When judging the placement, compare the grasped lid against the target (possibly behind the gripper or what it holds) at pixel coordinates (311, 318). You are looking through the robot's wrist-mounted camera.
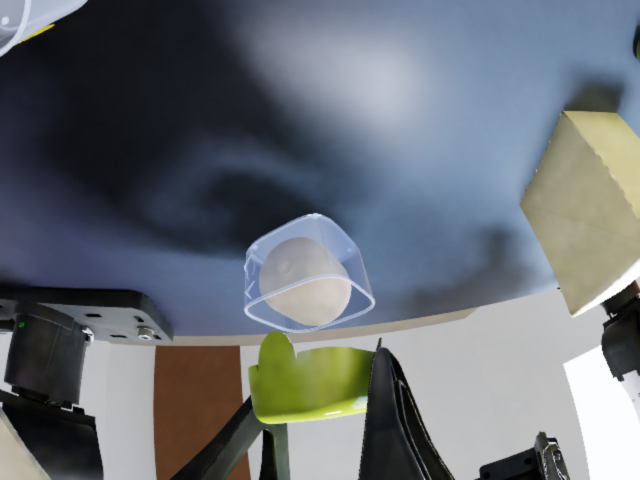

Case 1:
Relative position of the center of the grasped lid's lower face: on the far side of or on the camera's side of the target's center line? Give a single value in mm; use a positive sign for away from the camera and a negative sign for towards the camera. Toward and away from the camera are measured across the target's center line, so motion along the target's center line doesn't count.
-0.1
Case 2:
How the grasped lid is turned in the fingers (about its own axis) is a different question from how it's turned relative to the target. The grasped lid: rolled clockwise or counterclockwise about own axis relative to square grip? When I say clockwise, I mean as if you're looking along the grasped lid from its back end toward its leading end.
Counterclockwise
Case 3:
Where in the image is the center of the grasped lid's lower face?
(314, 341)
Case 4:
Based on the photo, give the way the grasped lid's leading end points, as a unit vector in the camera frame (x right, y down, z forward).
[-0.14, -0.81, 0.58]
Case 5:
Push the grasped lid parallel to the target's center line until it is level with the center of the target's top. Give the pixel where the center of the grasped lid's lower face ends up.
(311, 318)
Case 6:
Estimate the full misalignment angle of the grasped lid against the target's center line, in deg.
1 deg
